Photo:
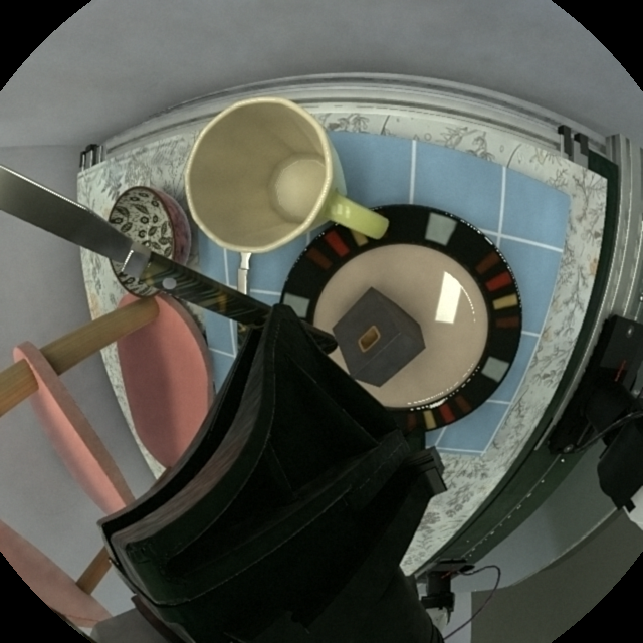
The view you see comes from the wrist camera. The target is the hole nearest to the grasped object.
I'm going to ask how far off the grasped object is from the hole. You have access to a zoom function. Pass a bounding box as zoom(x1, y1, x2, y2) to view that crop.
zoom(280, 300, 400, 420)
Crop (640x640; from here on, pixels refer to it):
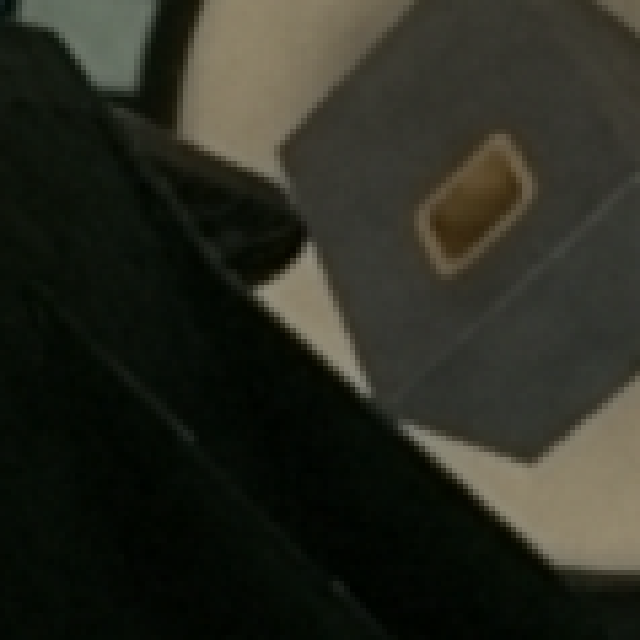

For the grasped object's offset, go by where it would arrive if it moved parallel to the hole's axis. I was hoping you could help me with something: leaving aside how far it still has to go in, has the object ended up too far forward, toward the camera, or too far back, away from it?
forward

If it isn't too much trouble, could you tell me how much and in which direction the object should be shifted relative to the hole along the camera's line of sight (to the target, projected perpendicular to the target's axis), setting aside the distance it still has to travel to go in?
4 mm away from the camera

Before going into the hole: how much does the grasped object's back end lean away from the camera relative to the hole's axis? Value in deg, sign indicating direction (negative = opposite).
-12

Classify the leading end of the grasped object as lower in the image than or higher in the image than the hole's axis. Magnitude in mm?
lower, 15 mm

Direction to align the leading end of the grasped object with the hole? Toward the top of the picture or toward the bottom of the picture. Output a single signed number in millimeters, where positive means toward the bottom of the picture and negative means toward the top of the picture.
-15
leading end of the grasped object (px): (278, 246)
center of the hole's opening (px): (474, 205)
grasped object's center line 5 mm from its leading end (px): (252, 236)
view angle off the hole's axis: 46 degrees
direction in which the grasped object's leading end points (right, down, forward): [0.62, 0.31, 0.72]
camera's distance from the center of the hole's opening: 19.2 cm

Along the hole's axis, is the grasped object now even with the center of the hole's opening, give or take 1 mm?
no
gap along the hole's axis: 30 mm
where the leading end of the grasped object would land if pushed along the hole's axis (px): (445, 316)
